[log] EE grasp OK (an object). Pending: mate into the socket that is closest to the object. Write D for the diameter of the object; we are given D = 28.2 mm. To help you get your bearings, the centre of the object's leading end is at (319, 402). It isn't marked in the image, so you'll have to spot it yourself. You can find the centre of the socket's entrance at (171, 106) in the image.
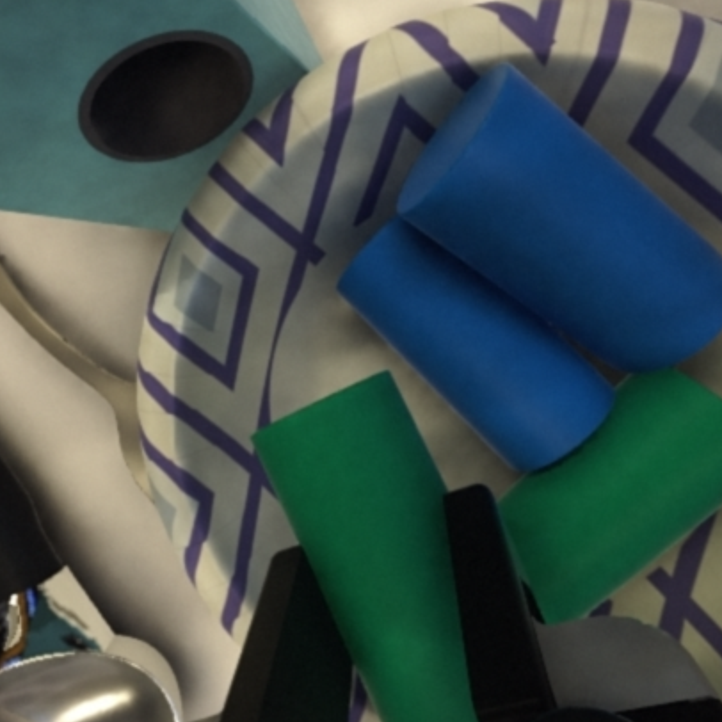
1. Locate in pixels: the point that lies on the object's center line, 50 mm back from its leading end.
(440, 656)
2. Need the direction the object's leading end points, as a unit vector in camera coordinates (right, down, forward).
[-0.43, -0.90, 0.07]
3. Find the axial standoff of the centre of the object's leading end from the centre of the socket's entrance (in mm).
61 mm
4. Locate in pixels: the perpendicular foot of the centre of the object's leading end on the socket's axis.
(317, 403)
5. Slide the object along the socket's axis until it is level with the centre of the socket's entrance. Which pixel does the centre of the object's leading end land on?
(174, 105)
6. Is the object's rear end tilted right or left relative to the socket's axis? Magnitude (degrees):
left, 1°
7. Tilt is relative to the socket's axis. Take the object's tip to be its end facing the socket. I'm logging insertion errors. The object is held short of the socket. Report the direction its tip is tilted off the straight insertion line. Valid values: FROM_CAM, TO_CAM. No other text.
FROM_CAM
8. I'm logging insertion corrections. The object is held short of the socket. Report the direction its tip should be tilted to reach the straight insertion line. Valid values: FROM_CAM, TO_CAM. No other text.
TO_CAM
